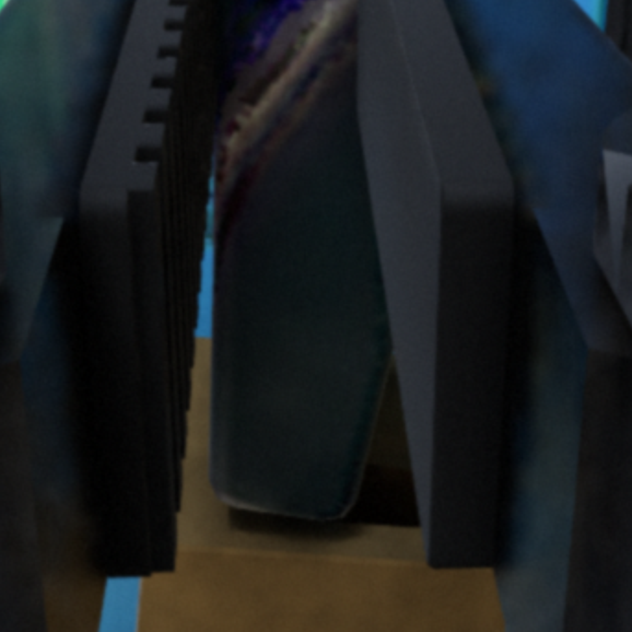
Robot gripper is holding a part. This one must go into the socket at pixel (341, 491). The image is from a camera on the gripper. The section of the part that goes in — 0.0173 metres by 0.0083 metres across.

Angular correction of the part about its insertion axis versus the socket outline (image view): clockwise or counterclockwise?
counterclockwise

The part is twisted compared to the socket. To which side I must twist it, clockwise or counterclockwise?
Counterclockwise

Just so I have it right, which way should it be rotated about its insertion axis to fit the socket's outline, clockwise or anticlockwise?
Anticlockwise

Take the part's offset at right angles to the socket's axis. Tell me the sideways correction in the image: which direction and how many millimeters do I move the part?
Right, 4.2 mm

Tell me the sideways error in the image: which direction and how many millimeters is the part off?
Left, 4.2 mm

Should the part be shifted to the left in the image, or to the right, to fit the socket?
It should be shifted to the right.

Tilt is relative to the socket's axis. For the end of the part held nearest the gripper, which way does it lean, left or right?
left

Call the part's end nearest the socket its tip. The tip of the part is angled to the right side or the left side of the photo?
It is angled to the right side.

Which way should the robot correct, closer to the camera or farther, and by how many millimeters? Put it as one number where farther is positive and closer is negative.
+6.4 mm
